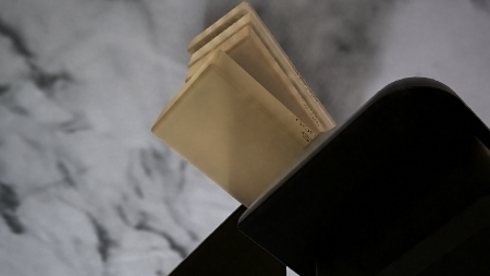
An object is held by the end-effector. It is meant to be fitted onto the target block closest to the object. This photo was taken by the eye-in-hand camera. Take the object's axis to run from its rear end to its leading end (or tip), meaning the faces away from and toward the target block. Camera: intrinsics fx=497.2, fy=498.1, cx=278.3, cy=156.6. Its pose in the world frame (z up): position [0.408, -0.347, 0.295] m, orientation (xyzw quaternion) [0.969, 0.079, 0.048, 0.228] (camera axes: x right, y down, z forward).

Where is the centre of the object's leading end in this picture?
(292, 167)
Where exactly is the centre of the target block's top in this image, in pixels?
(288, 152)
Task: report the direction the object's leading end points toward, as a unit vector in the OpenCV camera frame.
[0.02, -0.46, 0.89]
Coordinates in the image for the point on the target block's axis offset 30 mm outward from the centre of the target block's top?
(297, 204)
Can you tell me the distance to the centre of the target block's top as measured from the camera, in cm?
15.5 cm
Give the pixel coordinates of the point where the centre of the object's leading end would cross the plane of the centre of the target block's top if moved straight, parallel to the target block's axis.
(289, 147)
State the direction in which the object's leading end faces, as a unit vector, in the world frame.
[0.07, 0.03, -1.00]
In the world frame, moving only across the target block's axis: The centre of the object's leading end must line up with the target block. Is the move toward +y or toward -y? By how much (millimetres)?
-y, 2 mm
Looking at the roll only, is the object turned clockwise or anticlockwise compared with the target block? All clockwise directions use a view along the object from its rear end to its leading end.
Anticlockwise
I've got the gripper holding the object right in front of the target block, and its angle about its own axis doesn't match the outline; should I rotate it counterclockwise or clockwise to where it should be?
Rotate it 12° clockwise.
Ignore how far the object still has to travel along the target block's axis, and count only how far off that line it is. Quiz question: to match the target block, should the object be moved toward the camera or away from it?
Away from it
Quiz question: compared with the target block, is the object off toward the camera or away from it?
Toward it
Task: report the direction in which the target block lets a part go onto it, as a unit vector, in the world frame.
[0.00, 0.00, -1.00]
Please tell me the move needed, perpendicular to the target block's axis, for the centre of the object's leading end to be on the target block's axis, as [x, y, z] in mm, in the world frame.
[0.2, -1.7, 0.0]
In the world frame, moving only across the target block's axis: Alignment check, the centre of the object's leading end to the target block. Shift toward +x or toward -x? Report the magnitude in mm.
0 mm
